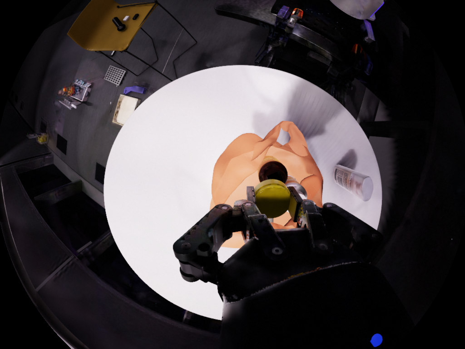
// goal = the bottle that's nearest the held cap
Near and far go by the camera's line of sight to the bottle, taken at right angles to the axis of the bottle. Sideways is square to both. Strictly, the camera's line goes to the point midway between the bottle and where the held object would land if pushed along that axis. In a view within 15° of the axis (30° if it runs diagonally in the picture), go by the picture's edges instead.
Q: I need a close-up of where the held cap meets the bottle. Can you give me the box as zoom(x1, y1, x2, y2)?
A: zoom(210, 140, 310, 240)
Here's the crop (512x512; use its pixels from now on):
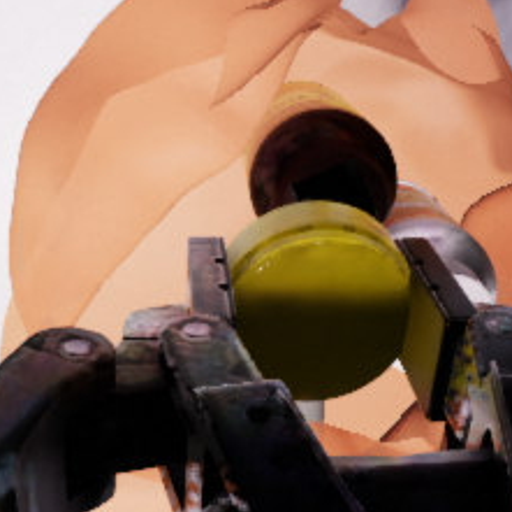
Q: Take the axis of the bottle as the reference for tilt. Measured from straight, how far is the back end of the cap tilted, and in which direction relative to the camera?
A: 12°, away from the camera
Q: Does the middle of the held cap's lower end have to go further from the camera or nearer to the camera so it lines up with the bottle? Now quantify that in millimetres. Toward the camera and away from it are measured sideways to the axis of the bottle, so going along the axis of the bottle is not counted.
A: Further, 10.1 mm
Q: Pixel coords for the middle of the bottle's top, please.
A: [335, 205]
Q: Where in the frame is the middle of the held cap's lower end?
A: [309, 287]
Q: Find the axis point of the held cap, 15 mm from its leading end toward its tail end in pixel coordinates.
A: [320, 329]
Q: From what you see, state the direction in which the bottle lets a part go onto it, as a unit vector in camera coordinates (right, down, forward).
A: [0.11, -0.23, 0.97]
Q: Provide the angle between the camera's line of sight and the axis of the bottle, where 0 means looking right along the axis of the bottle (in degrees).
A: 17°
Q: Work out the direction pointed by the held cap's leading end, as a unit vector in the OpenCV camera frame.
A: [0.05, -0.43, 0.90]
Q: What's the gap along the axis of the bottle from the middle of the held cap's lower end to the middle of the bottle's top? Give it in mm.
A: 76.8 mm
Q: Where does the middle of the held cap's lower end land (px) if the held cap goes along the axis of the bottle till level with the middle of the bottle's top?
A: [279, 194]
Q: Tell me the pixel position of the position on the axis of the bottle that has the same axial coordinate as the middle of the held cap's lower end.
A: [387, 301]
